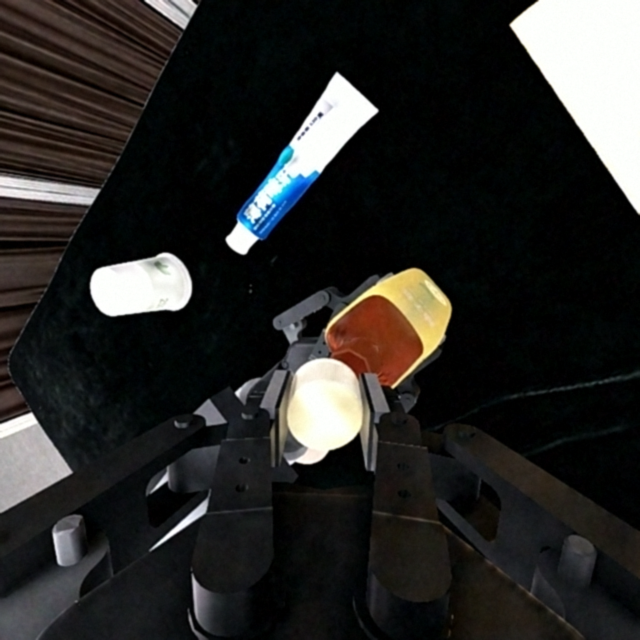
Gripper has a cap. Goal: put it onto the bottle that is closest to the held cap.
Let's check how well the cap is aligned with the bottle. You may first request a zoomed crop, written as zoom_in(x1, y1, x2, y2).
zoom_in(250, 310, 400, 460)
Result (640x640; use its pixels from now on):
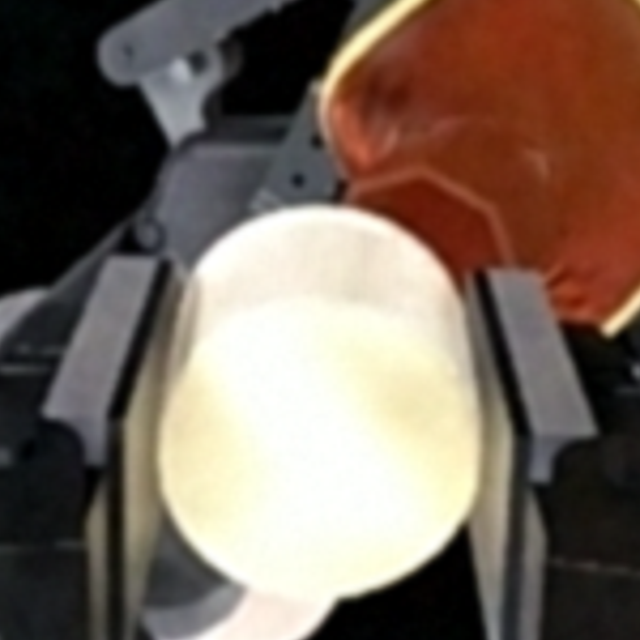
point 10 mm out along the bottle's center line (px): (390, 298)
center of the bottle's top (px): (419, 267)
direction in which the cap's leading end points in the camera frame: [0.03, -0.23, 0.97]
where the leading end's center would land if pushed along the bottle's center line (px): (384, 280)
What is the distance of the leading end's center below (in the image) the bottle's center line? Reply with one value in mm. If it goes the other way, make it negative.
+2.2
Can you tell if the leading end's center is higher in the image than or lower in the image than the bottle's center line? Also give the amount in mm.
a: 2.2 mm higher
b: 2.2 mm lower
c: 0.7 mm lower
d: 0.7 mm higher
b
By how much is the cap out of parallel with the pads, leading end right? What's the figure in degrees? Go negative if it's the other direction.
0
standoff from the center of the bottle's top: 18.9 mm
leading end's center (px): (323, 342)
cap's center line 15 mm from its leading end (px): (322, 407)
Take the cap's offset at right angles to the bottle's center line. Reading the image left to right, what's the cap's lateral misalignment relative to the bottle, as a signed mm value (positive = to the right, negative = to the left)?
-4.2 mm
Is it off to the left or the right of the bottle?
left
